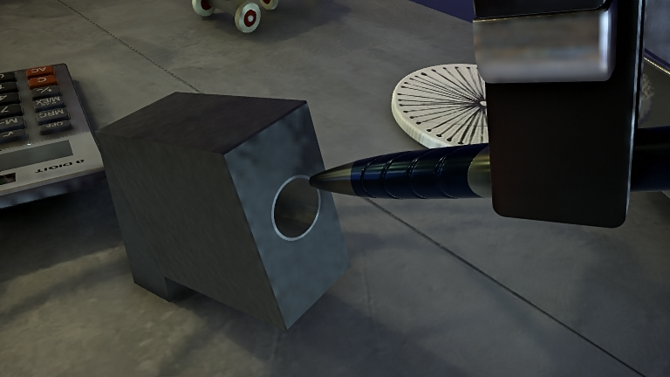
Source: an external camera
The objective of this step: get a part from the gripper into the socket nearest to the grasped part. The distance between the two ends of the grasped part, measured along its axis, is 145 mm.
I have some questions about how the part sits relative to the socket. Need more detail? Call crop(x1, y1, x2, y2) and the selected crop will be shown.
crop(190, 50, 490, 350)
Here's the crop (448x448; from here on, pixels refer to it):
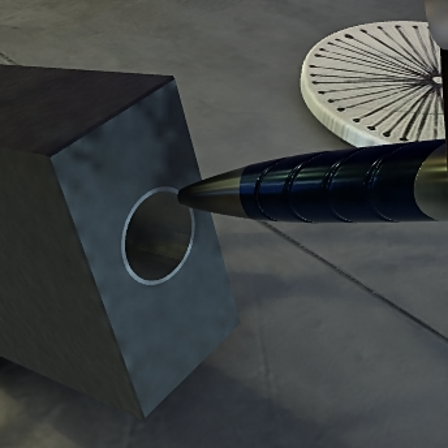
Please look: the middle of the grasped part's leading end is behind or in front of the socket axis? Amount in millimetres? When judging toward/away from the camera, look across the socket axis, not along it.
5.3 mm in front
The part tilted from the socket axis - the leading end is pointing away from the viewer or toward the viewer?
toward
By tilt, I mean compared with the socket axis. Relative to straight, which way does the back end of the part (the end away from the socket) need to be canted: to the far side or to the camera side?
Camera side
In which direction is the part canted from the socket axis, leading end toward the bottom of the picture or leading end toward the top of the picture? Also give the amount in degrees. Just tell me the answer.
11.9° down
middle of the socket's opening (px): [159, 235]
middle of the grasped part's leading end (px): [182, 197]
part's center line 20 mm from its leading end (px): [288, 189]
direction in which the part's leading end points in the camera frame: [-0.82, 0.05, 0.58]
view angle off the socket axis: 47.2°
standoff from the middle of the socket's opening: 8.1 mm
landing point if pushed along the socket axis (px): [148, 190]
